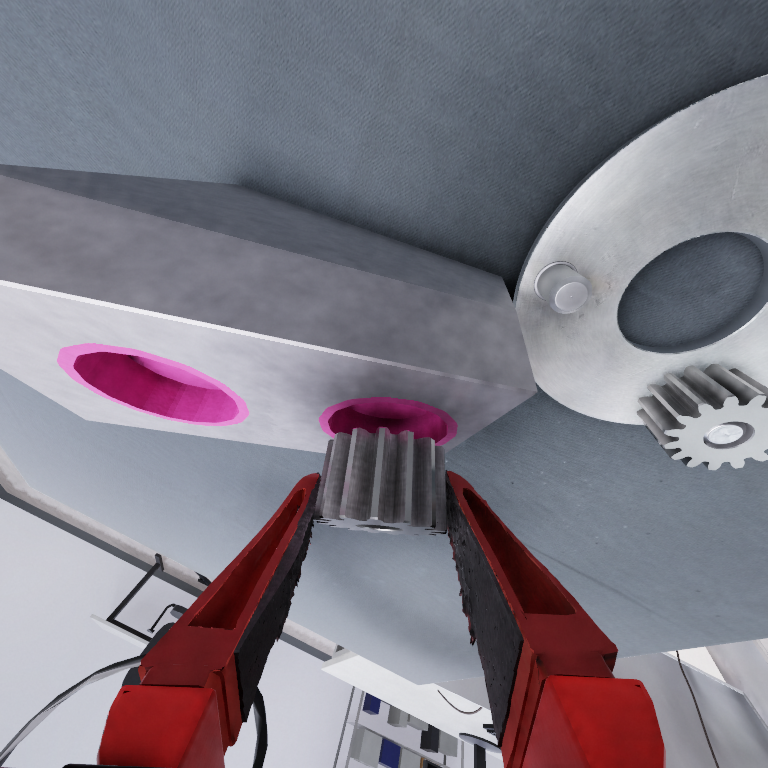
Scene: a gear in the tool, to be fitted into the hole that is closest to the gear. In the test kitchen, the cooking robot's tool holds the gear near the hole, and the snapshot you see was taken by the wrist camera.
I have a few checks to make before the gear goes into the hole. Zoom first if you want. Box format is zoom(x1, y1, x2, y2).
zoom(290, 330, 510, 550)
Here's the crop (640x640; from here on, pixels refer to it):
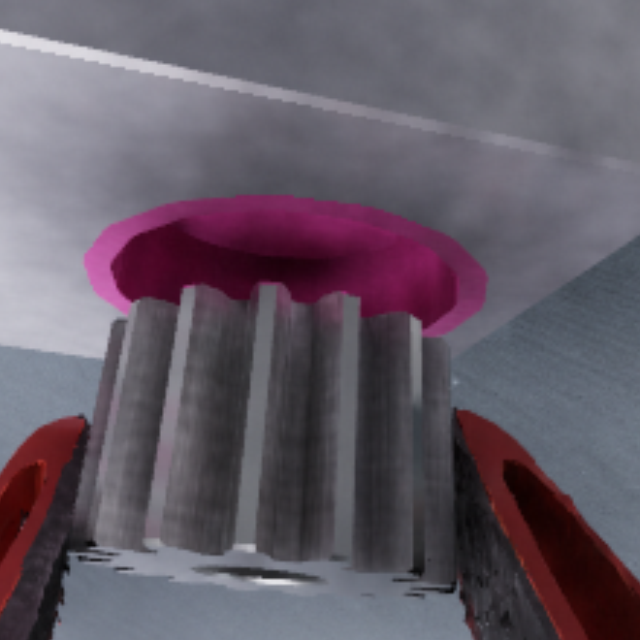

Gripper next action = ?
It's lined up and straight, so push it straight in.
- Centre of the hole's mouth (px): (283, 291)
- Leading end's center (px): (279, 349)
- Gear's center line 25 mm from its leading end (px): (261, 569)
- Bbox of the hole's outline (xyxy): [112, 211, 458, 348]
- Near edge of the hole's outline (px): (288, 210)
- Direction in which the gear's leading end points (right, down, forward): [0.08, -0.84, 0.54]
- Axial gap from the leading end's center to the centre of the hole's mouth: 7.9 mm
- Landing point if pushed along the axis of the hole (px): (283, 291)
